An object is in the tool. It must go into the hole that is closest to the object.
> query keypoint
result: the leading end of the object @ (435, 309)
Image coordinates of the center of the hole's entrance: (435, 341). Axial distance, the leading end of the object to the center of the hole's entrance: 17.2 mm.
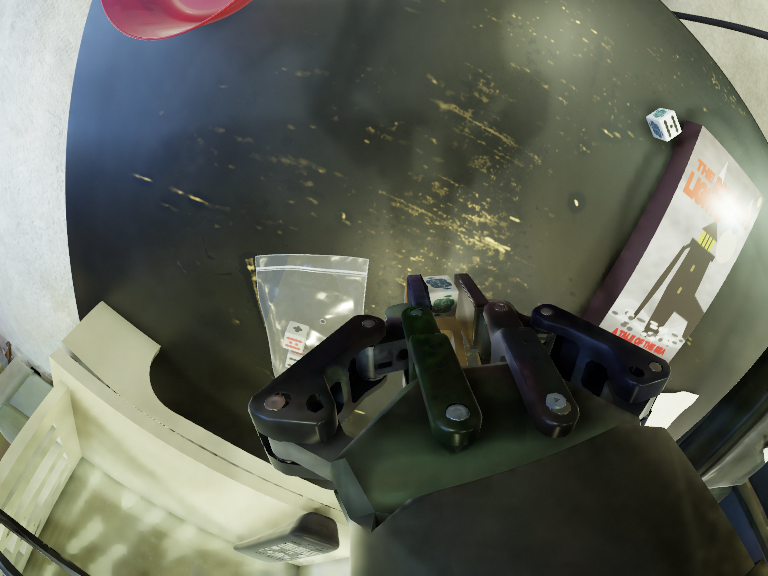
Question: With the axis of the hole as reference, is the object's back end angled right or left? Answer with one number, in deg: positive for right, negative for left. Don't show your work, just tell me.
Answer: 0
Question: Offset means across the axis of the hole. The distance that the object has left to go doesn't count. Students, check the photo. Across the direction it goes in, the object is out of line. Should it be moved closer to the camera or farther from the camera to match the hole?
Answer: Closer
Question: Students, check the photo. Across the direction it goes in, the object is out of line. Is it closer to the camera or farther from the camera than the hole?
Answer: Farther
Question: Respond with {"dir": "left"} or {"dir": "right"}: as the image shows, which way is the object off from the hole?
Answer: {"dir": "left"}
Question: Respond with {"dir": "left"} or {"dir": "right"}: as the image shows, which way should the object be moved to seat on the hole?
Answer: {"dir": "right"}
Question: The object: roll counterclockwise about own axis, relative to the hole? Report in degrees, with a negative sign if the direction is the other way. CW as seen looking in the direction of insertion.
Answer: 13
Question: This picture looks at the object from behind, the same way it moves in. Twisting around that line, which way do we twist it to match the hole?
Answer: Clockwise.
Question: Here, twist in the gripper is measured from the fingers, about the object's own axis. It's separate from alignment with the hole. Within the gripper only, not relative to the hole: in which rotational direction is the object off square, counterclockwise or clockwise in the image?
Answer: Counterclockwise
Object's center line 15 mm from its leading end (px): (439, 284)
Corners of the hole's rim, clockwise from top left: (415, 329), (452, 330), (456, 355), (416, 353)
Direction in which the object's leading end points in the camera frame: [-0.03, 0.85, 0.52]
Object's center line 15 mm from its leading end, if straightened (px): (439, 284)
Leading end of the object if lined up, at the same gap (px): (439, 315)
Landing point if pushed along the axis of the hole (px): (432, 336)
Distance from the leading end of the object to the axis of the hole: 5 mm
